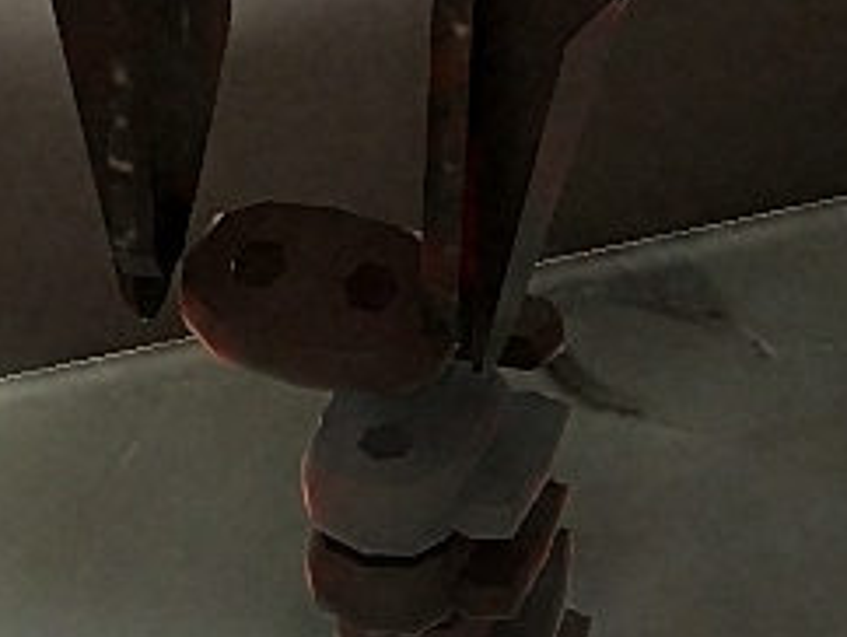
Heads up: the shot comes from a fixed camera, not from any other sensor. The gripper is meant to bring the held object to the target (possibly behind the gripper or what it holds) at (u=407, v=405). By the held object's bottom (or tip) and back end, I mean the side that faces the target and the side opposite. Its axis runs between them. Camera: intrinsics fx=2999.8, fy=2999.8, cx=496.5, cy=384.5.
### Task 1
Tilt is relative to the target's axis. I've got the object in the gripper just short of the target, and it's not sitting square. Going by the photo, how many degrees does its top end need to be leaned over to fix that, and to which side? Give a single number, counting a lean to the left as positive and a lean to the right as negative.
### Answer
-8°

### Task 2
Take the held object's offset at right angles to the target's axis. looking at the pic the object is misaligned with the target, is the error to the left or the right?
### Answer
to the left

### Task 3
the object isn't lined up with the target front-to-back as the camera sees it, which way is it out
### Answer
back, away from the camera

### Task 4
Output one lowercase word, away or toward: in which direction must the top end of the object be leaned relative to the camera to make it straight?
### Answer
away
